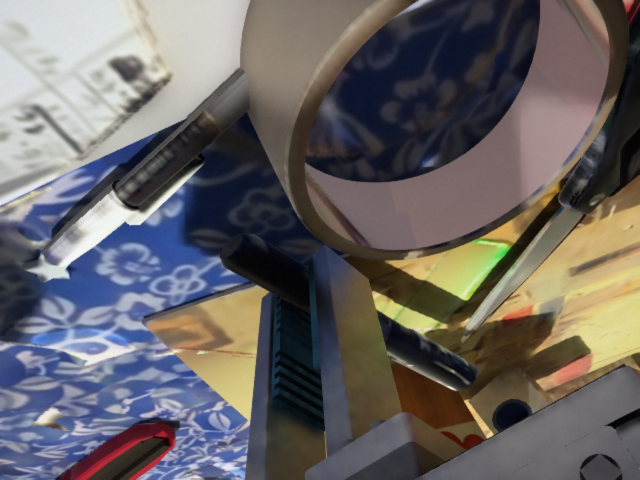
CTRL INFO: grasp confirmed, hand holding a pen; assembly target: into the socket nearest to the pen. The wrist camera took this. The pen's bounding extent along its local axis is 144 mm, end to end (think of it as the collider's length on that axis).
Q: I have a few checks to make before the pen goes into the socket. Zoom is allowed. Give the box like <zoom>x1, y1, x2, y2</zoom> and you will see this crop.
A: <zoom>400, 280, 600, 480</zoom>
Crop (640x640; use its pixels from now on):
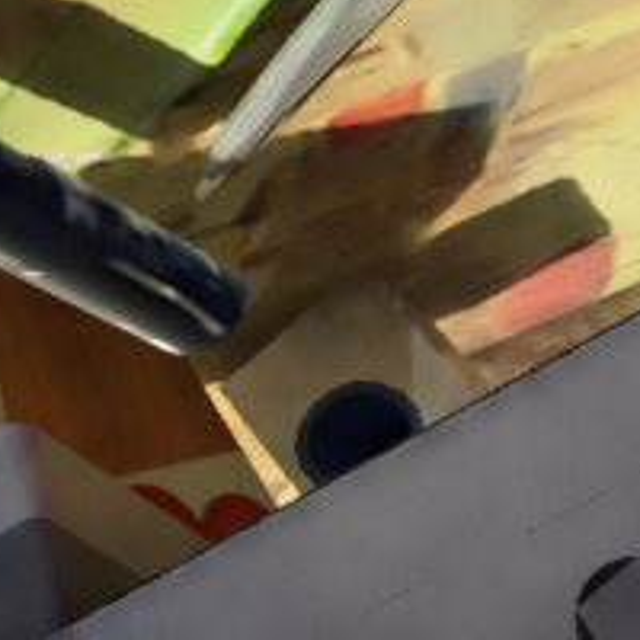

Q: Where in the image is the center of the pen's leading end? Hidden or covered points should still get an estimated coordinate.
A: (206, 313)

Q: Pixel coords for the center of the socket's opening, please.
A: (358, 438)

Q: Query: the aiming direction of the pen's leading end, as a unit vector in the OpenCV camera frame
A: [0.67, 0.45, 0.59]

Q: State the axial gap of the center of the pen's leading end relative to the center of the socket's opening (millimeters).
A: 85.6 mm

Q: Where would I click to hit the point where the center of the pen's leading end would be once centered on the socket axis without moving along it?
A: (174, 341)

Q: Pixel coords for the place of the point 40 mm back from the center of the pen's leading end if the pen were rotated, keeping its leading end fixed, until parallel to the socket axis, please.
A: (88, 245)

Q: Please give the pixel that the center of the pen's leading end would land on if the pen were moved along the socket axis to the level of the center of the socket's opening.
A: (384, 416)

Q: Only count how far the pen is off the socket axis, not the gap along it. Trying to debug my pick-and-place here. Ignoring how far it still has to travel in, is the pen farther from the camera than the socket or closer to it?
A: Closer

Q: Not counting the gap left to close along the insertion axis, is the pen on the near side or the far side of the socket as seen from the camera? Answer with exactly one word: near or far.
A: near

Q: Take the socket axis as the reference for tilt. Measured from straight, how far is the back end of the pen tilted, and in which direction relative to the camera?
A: 7°, away from the camera
